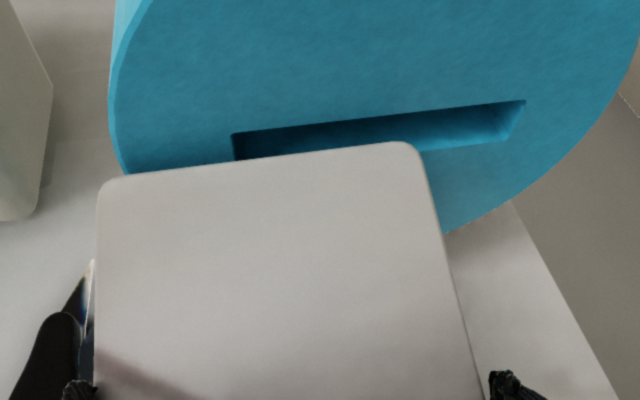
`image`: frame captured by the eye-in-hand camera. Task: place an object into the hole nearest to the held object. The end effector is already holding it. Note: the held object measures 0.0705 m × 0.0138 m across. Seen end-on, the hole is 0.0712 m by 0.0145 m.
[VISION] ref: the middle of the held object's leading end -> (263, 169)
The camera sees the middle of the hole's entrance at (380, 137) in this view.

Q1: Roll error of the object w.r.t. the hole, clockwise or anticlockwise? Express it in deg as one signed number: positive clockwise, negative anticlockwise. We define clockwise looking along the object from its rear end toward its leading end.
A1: -3
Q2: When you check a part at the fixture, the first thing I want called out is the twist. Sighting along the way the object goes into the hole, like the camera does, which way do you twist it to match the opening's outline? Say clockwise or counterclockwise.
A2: clockwise
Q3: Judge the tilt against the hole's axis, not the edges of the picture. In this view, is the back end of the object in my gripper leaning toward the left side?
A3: Yes
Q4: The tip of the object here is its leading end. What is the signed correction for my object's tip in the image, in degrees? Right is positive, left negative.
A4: -4°
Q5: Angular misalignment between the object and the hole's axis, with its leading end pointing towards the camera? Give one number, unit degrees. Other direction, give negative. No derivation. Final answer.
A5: 13
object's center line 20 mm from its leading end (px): (273, 252)
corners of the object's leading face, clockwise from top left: (101, 175), (411, 136), (400, 164), (124, 200)
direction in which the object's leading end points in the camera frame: [-0.15, -0.91, 0.38]
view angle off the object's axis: 64 degrees
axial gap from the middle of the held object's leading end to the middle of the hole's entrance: 4.4 mm
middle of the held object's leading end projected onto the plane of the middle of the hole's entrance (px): (261, 155)
